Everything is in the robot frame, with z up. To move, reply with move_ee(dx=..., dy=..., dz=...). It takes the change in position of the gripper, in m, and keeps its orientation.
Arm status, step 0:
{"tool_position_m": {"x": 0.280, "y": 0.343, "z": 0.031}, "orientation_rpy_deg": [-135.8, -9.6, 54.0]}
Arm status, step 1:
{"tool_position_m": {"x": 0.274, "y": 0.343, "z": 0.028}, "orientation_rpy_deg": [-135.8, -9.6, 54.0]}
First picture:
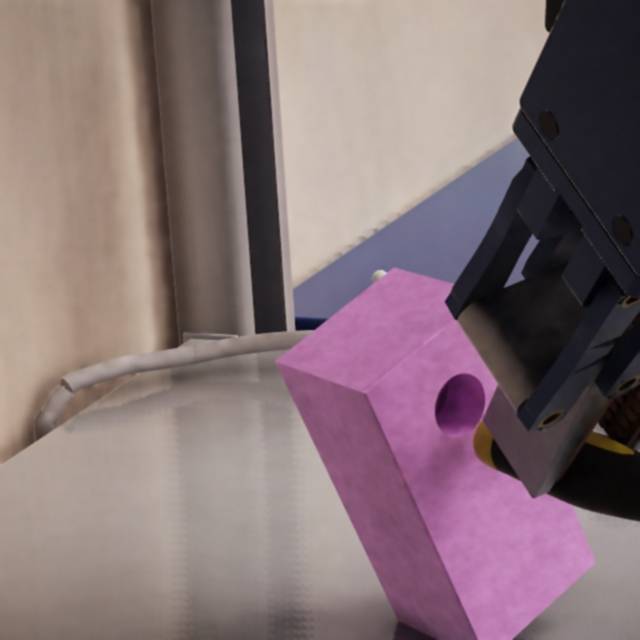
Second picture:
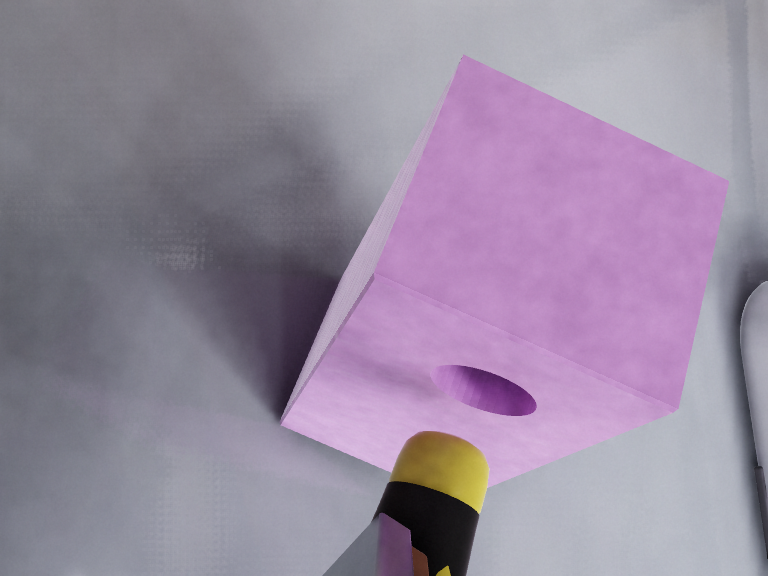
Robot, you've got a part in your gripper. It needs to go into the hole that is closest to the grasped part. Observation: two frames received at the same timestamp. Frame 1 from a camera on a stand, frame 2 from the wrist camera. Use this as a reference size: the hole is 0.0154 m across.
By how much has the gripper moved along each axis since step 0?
{"x": -0.006, "y": 0.000, "z": -0.003}

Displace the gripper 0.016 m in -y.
move_ee(dx=0.000, dy=-0.016, dz=0.000)
